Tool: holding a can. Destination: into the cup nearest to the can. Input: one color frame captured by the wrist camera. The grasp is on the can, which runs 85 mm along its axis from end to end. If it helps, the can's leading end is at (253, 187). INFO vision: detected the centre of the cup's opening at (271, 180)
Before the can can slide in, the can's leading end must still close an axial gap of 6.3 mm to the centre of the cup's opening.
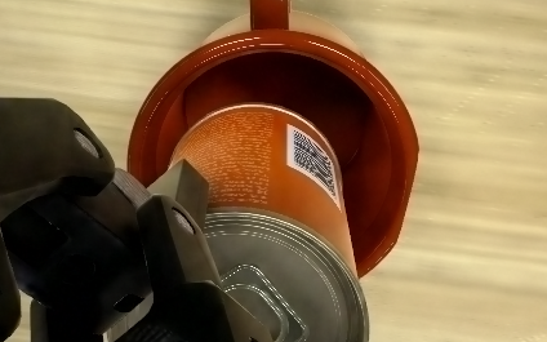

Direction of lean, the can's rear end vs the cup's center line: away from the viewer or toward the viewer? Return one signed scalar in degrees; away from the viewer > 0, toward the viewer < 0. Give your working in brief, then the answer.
Leading end at (253, 187)
50 mm back along its center line: (245, 258)
If it were straight, that would be at (243, 266)
The difference has a component of 8.6 px toward the viewer
At about 3.56 px/mm, that's 8.6 / 3.56 = 2.4 mm
Its rear end leans asin(2.4 / 50) = 3° that way, so its leading end points away from the viewer
=> -3
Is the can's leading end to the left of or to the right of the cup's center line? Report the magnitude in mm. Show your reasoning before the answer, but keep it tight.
Leading end at (253, 187), cup at (271, 180)
Gap along the axis ≈ 6.3 mm
Pushed straight in, it lands at (254, 179)
Its miss has a component of 16.4 px to the left
Scale that way ≈ 3.2 px/mm
Offset = 16.4 / 3.2 = 5.1 mm
=> Left, 5.1 mm
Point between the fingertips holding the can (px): (250, 291)
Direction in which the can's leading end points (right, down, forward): [0.07, -0.39, 0.92]
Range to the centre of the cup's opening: 23.7 cm
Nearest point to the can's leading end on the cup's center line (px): (270, 188)
